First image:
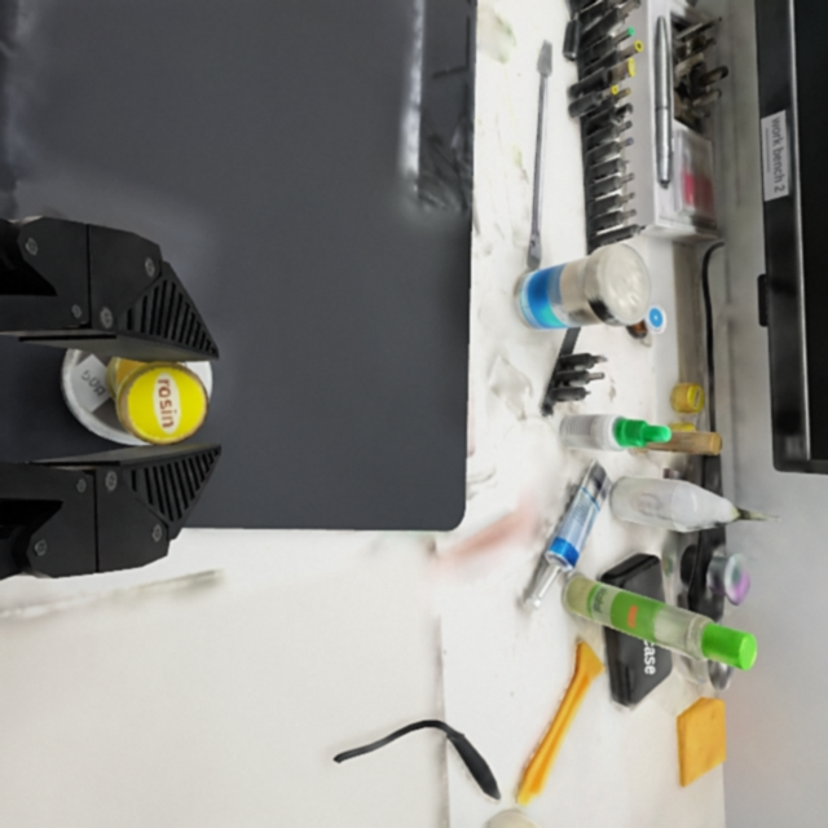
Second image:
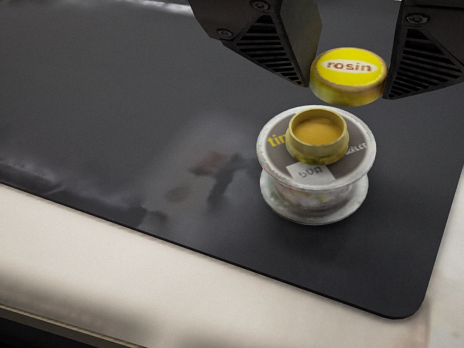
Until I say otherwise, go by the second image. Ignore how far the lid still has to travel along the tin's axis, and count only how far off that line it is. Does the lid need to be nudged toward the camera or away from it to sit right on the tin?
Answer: Away from it

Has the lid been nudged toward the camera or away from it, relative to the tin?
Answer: Toward it

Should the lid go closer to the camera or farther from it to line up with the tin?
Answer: Farther

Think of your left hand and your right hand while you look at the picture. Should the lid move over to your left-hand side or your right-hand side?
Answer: It should move over to the left-hand side.

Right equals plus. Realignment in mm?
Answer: -11.0 mm
